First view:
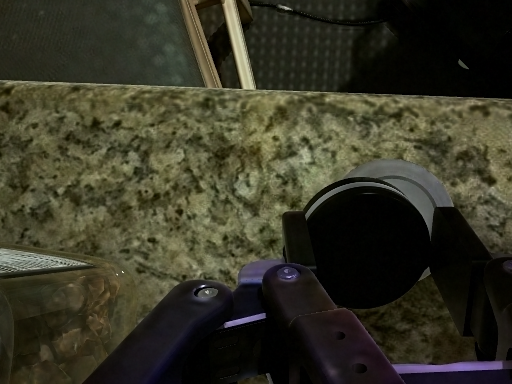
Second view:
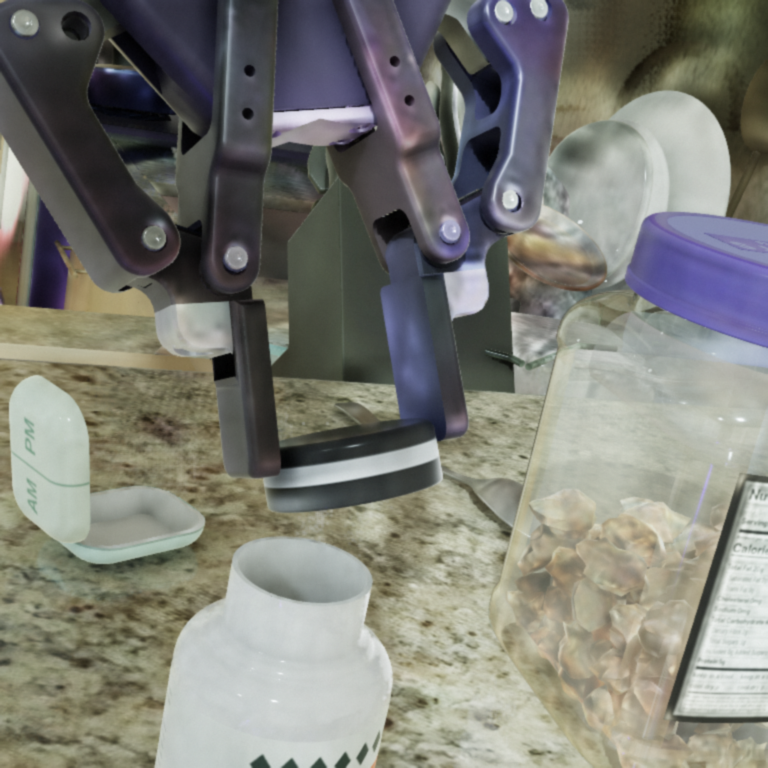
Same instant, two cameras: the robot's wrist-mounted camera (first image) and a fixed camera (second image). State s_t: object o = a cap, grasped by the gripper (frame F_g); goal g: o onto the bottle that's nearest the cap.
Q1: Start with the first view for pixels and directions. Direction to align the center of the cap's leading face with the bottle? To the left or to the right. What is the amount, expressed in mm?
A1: 12 mm right
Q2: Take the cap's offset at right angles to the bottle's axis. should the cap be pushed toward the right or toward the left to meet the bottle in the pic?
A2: toward the right
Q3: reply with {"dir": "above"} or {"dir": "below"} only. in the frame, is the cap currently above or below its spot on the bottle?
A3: {"dir": "below"}
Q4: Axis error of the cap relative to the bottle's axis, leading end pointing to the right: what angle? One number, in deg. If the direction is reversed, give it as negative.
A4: -11
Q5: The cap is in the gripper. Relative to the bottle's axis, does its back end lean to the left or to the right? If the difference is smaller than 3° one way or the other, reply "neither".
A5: right
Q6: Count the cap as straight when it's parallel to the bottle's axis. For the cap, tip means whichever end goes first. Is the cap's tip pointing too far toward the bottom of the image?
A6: No
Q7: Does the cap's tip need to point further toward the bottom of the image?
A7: Yes
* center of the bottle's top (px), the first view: (392, 220)
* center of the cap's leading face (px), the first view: (356, 235)
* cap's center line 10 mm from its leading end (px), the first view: (363, 248)
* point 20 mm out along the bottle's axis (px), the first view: (396, 218)
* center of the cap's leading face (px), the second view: (355, 494)
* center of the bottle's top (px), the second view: (302, 569)
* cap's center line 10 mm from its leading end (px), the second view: (348, 450)
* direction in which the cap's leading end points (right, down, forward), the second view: [0.17, 0.99, 0.04]
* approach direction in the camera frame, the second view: [-0.19, 0.93, 0.31]
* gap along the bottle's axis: 16 mm
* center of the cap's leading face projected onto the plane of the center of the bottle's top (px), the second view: (343, 556)
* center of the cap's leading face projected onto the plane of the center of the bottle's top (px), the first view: (357, 235)
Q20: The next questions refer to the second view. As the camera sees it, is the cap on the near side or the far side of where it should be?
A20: the far side
